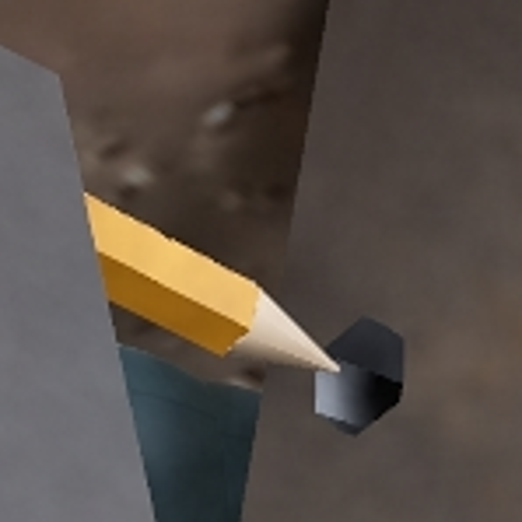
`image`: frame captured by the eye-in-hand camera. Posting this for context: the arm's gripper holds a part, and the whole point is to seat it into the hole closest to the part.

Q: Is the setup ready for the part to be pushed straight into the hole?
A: No. Swing the part's back end 6 deg down in the image and 9 deg towards the camera, pivoting on its leading end. Shift the part 1.6 mm away from the camera. Then slide it straight in.

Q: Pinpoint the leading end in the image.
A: (337, 370)

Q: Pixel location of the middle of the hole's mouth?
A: (359, 375)

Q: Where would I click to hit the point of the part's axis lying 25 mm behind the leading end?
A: (109, 252)

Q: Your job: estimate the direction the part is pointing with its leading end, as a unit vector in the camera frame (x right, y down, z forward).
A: [0.83, 0.43, 0.35]

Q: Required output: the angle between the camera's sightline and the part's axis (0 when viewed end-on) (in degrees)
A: 55 deg

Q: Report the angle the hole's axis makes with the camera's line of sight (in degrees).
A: 45 deg

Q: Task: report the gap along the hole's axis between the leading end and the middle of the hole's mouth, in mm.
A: 4.2 mm

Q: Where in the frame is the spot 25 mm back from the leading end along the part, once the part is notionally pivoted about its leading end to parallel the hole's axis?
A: (120, 288)

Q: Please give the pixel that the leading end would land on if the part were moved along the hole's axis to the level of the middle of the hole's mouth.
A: (369, 382)

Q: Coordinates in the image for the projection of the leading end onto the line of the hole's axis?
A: (326, 363)
